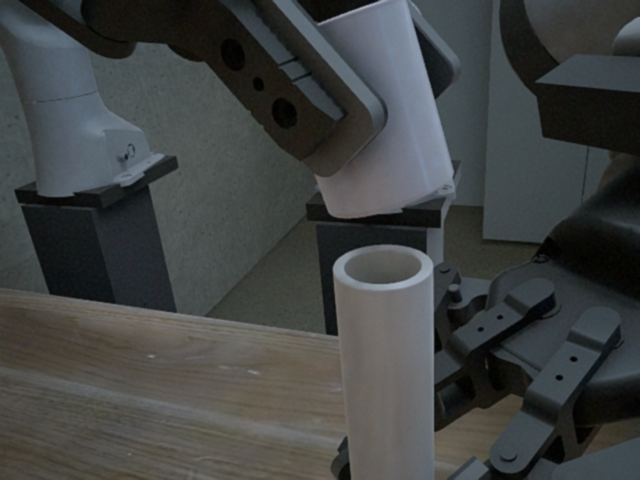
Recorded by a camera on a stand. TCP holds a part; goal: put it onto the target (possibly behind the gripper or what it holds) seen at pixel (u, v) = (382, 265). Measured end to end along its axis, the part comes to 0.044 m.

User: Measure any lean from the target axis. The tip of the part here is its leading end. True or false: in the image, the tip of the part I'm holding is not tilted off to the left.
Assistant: True
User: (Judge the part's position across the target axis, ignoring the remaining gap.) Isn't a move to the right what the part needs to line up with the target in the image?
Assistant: No
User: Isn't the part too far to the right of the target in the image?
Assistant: Yes
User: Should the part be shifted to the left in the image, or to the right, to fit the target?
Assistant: It should be shifted to the left.
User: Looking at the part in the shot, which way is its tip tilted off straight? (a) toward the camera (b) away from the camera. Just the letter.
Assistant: a
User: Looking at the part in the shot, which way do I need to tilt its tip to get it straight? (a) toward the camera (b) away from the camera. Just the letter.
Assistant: b
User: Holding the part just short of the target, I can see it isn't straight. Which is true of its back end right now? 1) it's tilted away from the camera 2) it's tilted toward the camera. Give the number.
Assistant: 1
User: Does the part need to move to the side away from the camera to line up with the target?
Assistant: No
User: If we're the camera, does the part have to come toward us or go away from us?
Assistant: toward us
